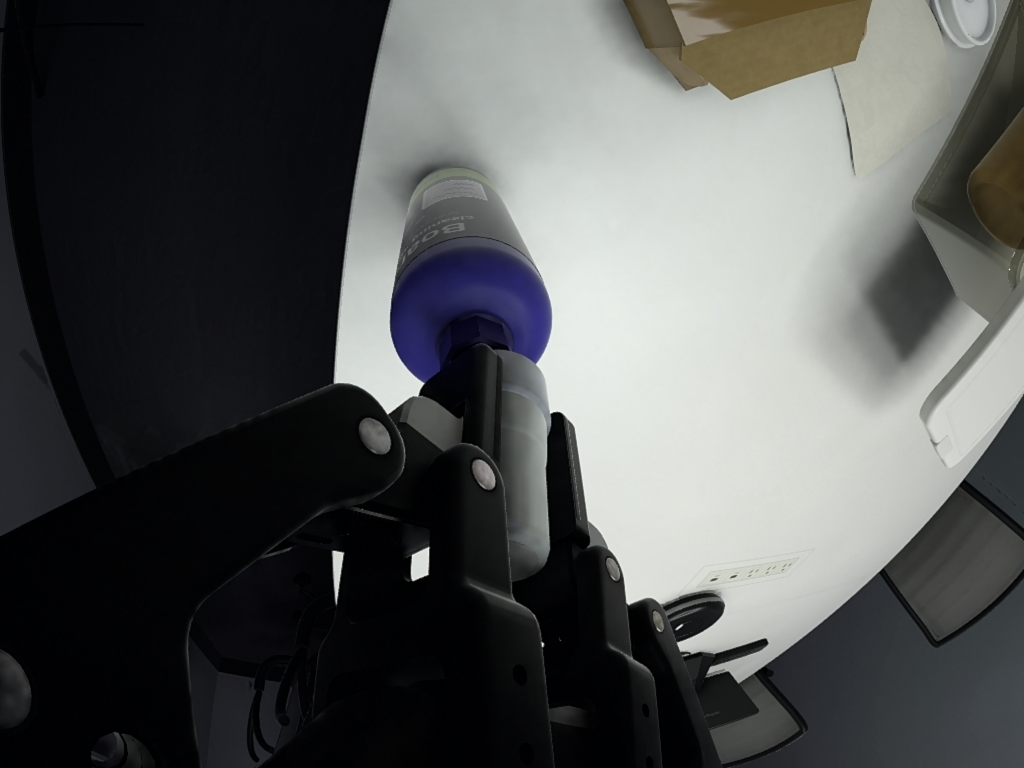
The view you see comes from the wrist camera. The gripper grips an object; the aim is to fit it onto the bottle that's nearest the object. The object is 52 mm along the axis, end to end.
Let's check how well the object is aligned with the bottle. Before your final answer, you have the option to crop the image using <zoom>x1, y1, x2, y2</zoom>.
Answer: <zoom>410, 280, 580, 450</zoom>
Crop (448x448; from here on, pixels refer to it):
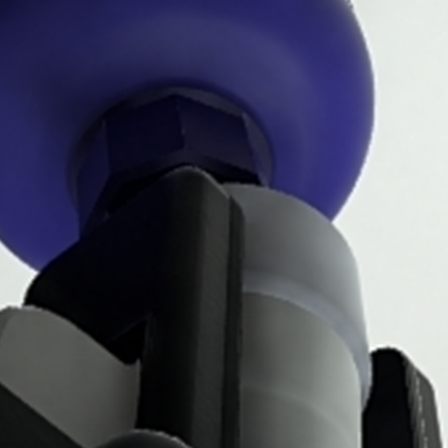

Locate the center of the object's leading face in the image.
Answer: (231, 289)

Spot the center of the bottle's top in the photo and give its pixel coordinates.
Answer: (181, 234)

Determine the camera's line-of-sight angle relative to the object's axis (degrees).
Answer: 37

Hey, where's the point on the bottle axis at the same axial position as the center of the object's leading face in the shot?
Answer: (185, 257)

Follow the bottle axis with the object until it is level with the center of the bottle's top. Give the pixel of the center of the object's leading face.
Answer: (227, 266)

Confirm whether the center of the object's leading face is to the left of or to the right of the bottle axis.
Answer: Right

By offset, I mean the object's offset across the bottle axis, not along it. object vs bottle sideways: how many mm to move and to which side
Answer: 3.9 mm, left

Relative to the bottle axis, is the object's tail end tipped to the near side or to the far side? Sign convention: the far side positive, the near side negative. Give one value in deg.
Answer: -1

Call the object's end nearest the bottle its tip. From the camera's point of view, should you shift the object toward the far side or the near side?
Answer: The near side

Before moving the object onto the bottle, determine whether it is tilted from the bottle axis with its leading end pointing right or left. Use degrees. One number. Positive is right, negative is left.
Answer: 7

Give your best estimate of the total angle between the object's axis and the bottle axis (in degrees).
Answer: 7
